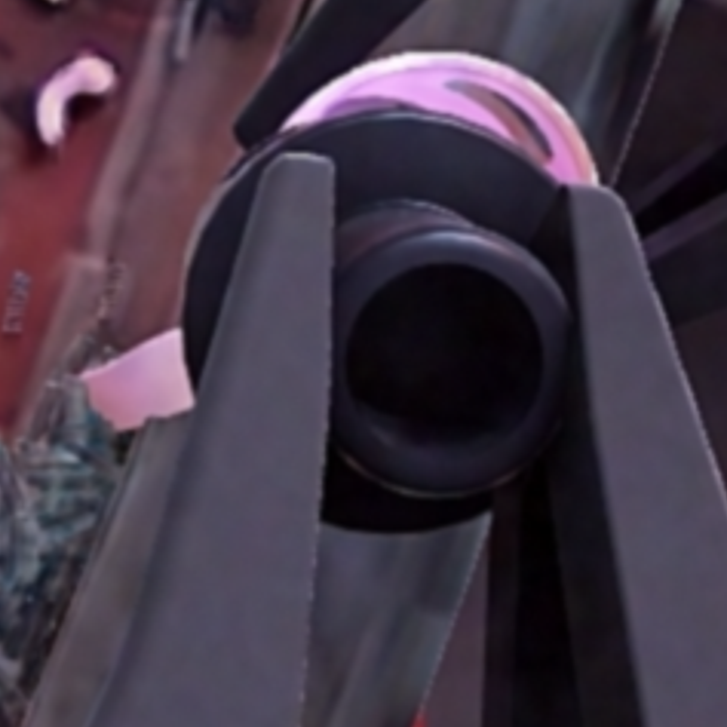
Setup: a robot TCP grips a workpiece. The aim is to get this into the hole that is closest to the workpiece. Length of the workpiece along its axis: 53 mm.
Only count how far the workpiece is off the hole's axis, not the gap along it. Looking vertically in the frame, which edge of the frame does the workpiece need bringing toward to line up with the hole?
The top edge
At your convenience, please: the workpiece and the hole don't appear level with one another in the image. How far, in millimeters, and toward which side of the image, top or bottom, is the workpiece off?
Toward the bottom, 4.5 mm
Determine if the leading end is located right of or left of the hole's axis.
Left
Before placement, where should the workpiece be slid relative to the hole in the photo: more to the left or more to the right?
It should be slid more to the right.
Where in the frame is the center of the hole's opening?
(435, 223)
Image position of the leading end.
(355, 287)
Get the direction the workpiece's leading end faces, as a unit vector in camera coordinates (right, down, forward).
[-0.14, -0.04, 0.99]
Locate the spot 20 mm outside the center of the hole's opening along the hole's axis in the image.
(468, 230)
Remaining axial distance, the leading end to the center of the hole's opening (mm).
Hard to tell when looking along the axis: roughly 14 to 32 mm. A look from the side would settle it.
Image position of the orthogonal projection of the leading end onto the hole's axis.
(465, 229)
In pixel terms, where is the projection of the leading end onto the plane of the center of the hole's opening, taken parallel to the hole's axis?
(336, 275)
